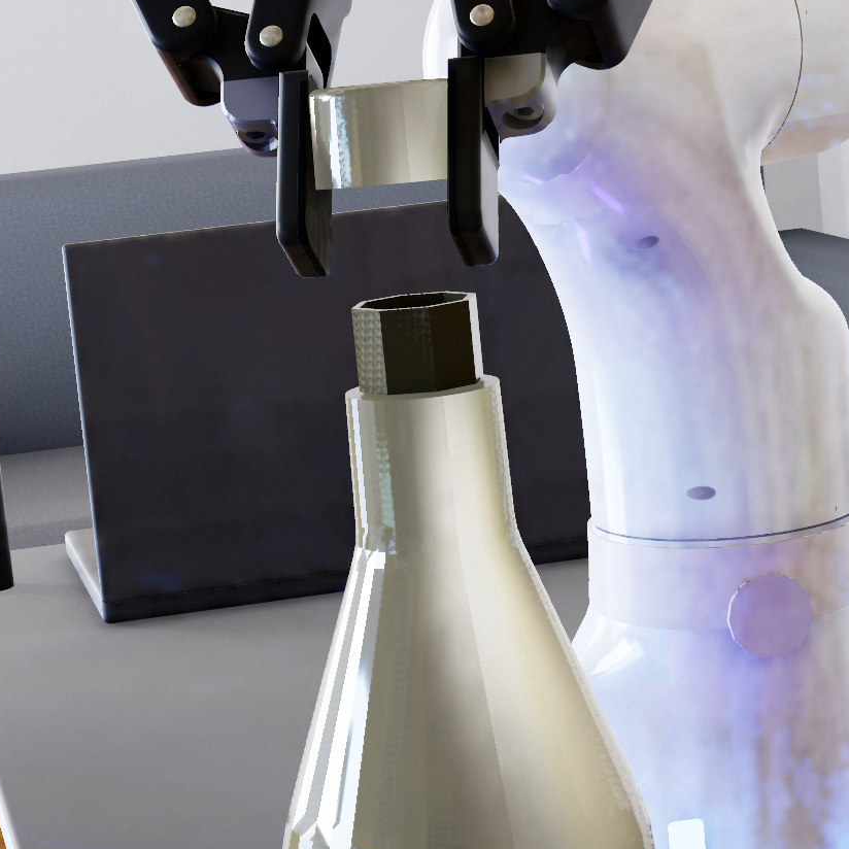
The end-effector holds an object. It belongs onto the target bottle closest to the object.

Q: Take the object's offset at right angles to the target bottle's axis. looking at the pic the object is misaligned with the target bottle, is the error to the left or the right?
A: to the left
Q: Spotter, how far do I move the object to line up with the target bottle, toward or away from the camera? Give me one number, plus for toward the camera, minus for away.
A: +12.0 mm
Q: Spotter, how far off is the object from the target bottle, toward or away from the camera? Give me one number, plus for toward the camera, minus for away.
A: -12.0 mm
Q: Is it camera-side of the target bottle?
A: No.
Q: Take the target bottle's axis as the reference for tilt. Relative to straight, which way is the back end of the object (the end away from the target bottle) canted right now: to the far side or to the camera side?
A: Far side
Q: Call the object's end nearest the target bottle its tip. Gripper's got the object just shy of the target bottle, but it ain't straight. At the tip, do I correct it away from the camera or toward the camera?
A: Away
